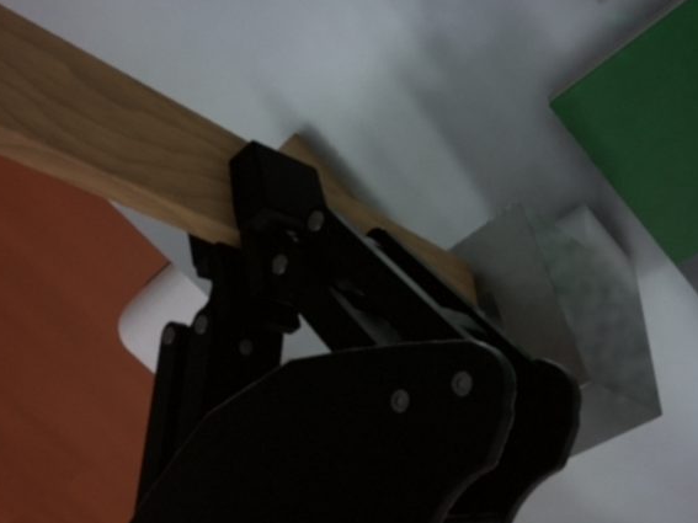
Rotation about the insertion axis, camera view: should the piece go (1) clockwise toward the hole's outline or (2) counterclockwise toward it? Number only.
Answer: 2

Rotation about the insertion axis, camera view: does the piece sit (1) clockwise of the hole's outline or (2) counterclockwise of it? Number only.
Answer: 1

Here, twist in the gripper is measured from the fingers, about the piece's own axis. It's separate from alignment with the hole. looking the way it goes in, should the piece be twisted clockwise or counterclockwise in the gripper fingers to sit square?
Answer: counterclockwise

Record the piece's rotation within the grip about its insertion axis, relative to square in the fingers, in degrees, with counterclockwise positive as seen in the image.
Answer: -7.2°

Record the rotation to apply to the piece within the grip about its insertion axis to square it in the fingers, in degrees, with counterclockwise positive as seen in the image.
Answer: +7.2°

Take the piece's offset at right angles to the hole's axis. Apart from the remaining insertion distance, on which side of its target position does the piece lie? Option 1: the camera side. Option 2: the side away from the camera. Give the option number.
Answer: 2

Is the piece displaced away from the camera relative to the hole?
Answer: Yes

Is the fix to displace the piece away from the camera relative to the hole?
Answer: No

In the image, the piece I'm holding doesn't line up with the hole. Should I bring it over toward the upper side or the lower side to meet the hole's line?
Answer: lower

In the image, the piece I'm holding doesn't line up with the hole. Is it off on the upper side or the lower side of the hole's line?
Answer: upper
